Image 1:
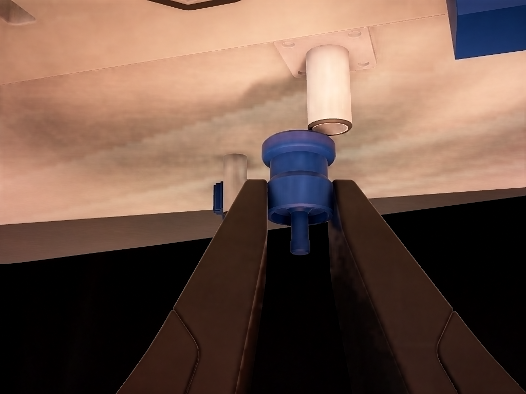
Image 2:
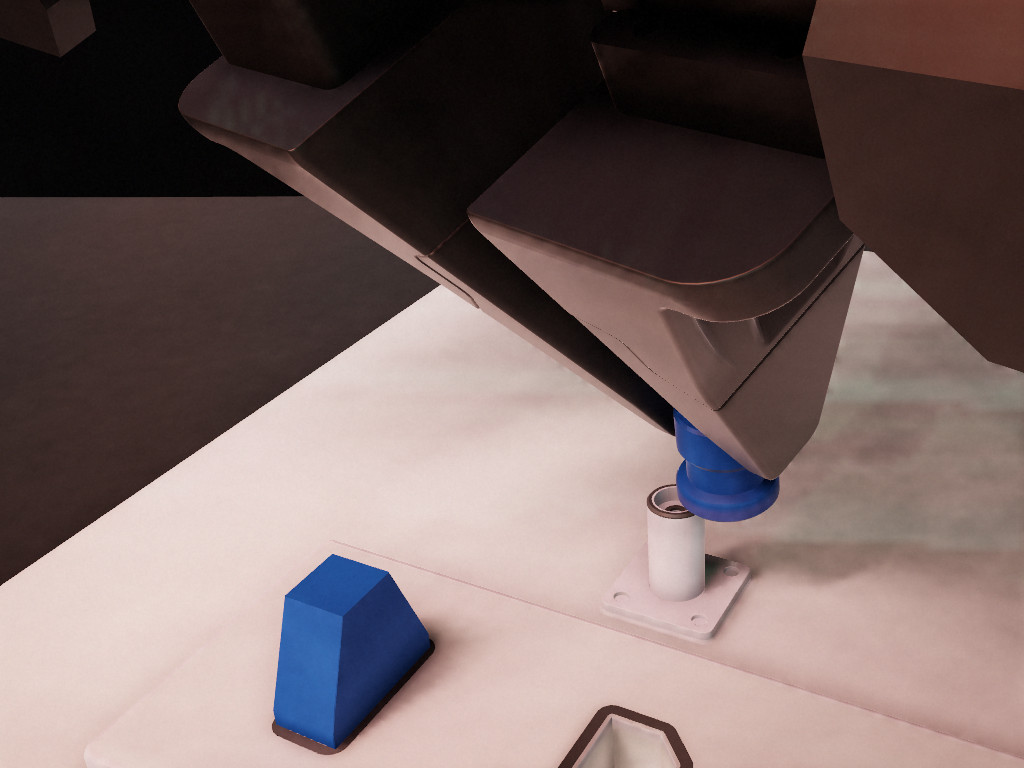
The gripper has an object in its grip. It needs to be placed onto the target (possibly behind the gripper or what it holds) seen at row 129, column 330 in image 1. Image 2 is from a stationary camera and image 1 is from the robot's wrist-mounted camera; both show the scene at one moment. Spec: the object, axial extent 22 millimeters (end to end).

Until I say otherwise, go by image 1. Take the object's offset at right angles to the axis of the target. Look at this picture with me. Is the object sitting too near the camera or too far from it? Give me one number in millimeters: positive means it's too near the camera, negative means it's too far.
-4.1 mm
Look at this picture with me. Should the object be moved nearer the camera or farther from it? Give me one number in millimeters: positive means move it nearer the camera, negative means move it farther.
+4.1 mm
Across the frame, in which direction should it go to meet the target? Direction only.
right
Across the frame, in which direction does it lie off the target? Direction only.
left
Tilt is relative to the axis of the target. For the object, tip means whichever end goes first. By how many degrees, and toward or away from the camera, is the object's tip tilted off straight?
7 degrees, away from the camera.
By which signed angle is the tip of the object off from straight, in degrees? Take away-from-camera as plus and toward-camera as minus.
+7°
